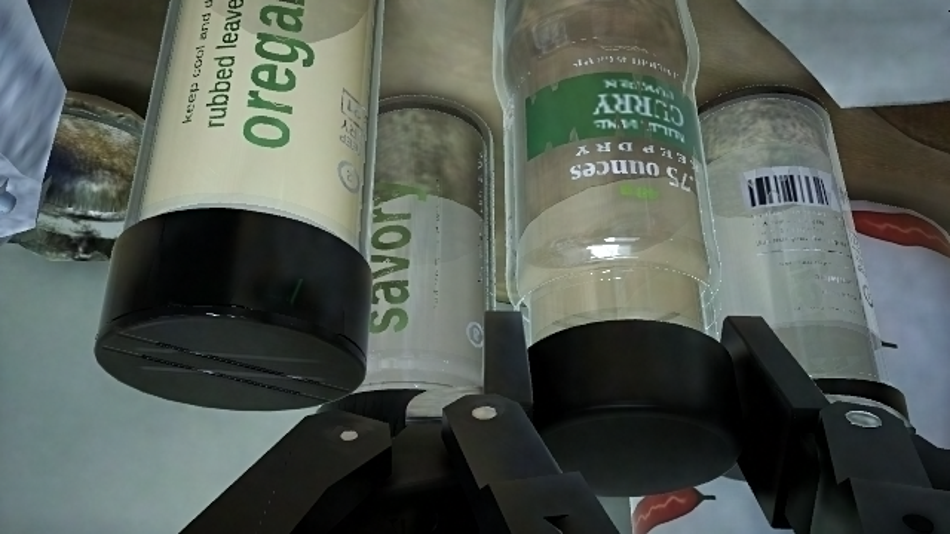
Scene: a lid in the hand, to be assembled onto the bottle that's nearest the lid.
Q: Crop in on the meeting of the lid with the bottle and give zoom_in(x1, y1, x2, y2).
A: zoom_in(460, 144, 850, 534)
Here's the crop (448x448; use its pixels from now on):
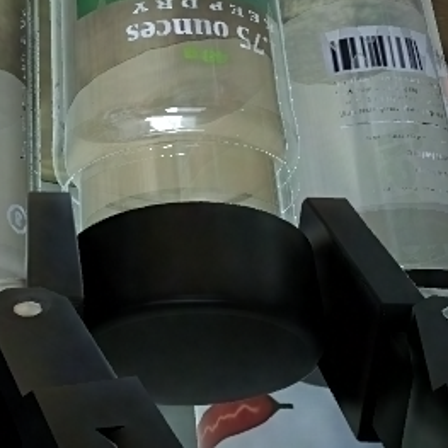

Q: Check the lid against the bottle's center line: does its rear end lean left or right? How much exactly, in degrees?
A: 0 deg

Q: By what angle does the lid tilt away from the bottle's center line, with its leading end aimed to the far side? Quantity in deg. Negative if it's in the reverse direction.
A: +7

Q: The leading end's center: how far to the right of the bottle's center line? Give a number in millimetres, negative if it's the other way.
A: +0.2

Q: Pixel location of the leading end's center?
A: (184, 264)

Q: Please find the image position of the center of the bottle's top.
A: (181, 239)

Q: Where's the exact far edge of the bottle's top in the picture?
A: (184, 278)

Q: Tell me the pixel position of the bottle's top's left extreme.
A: (68, 247)

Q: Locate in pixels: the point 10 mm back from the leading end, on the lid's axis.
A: (188, 321)

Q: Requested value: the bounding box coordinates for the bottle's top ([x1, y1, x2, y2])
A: [68, 192, 297, 278]

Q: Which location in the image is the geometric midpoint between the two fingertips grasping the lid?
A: (179, 245)

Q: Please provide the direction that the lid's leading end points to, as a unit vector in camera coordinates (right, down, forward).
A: [0.03, -0.82, 0.57]

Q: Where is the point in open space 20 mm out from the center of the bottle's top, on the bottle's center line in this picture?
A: (191, 359)

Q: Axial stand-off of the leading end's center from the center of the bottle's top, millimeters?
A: 4.3 mm

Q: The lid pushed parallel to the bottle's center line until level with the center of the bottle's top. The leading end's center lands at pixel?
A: (182, 240)

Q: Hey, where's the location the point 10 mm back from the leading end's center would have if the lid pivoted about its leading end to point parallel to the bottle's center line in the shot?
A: (189, 324)
